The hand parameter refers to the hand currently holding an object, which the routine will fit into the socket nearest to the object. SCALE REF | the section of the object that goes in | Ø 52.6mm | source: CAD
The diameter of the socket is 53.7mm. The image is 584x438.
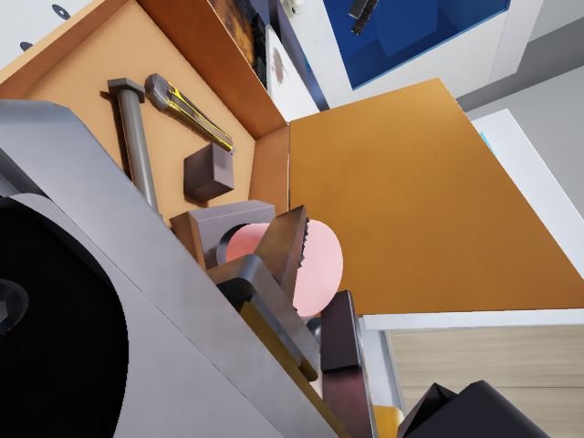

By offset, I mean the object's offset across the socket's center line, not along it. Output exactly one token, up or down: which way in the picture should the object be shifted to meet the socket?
down
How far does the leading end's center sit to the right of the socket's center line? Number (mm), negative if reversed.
-0.1
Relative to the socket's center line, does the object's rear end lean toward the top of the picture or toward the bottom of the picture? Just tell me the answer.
up
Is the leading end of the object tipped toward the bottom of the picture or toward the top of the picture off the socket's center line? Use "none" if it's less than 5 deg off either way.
down
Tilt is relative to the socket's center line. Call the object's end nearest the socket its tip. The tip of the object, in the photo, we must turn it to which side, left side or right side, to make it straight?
right
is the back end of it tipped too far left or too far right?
right
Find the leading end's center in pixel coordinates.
(255, 253)
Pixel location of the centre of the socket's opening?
(244, 250)
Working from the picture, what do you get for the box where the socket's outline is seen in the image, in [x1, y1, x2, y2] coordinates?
[216, 223, 269, 277]
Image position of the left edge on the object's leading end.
(226, 260)
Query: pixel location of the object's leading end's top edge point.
(252, 223)
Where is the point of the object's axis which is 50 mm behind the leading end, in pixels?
(289, 262)
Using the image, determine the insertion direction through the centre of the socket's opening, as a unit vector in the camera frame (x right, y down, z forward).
[-0.53, -0.19, 0.82]
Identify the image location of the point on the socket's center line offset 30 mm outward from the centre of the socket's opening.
(257, 261)
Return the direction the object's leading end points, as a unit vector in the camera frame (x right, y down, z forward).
[-0.59, 0.01, 0.81]
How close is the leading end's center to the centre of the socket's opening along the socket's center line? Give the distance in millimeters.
27.1 mm
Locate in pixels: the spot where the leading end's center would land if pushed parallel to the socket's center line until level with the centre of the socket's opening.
(244, 244)
